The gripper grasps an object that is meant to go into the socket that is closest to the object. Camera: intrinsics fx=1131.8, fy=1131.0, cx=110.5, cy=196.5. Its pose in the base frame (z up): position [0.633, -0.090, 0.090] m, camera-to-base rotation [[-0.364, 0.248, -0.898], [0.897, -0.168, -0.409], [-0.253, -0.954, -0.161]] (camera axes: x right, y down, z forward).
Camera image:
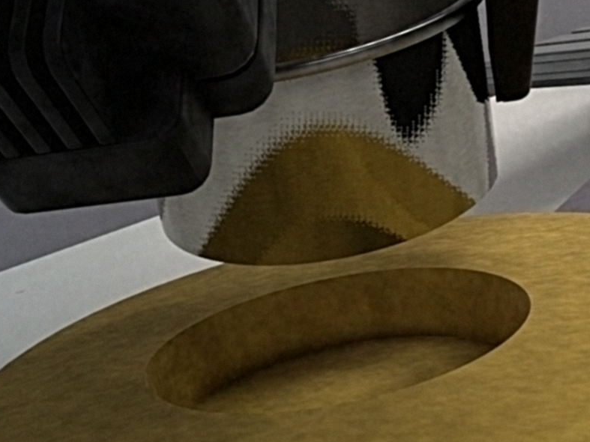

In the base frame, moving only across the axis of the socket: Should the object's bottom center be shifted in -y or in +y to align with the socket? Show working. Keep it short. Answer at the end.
Move right ≈ -5.0 mm, along [-0.25, 0.97, 0.00]
Move away from the camera ≈ -30.3 mm, along [-0.97, -0.25, 0.00]
y: -5.0 × 0.97 + -30.3 × -0.25 = 2.7 mm
Final answer: +y
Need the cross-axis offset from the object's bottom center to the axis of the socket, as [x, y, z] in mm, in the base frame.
[30.5, 2.8, 0.0]
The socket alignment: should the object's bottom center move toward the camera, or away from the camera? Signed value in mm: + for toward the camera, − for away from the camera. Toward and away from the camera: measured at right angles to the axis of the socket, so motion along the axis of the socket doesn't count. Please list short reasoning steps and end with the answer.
Bottom at (323, 186), socket at (330, 331)
Gap along the axis ≈ 19.3 mm
Pushed straight in, it lands at (345, 278)
Its miss has a component of 48.2 px away from the camera
Scale that way ≈ 1.59 px/mm
Offset = 48.2 / 1.59 = 30.3 mm
Final answer: 30.3
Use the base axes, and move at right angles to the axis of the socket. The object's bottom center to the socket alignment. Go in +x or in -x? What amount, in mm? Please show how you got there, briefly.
Move right ≈ -5.0 mm, along [-0.25, 0.97, 0.00]
Move away from the camera ≈ -30.3 mm, along [-0.97, -0.25, 0.00]
x: -5.0 × -0.25 + -30.3 × -0.97 = 30.6 mm
Final answer: +x, 30.6 mm
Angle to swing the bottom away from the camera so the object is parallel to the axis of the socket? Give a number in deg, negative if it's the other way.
-11
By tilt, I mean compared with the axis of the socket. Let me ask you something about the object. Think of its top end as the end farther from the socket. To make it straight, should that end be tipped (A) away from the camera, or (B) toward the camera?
A
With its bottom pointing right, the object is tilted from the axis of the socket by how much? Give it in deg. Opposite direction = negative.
-2
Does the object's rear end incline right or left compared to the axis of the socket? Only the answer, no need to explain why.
Right
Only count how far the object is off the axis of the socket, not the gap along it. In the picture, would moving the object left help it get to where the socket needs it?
Yes
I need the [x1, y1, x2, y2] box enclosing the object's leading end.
[162, 122, 498, 265]
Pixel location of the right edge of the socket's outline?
(525, 291)
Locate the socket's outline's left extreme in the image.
(145, 369)
